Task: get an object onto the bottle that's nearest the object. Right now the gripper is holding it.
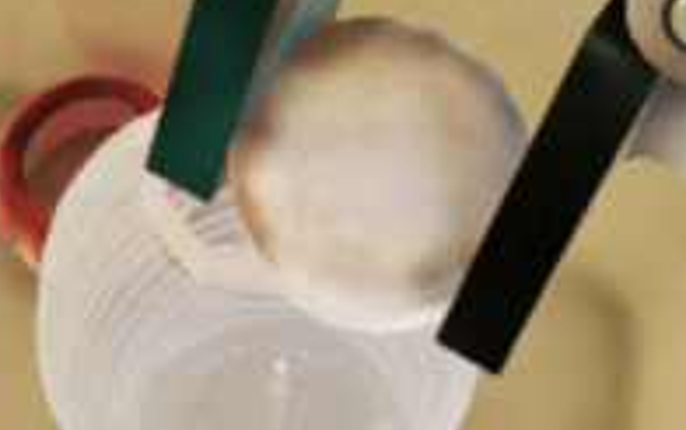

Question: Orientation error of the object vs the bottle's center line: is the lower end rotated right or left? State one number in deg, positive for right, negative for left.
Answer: +3

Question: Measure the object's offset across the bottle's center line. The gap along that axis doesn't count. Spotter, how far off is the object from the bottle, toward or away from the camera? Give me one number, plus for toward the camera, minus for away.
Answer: +4 mm

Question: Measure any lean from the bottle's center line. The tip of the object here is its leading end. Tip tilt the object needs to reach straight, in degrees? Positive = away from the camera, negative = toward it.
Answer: -3°

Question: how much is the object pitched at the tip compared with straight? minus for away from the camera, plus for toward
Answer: -3°
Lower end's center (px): x=378, y=195
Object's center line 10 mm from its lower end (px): x=379, y=164
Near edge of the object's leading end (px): x=374, y=335
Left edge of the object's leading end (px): x=236, y=190
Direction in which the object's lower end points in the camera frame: [-0.02, 0.35, 0.94]
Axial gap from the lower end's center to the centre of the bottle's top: 0.004 m
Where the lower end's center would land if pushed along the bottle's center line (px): x=376, y=207
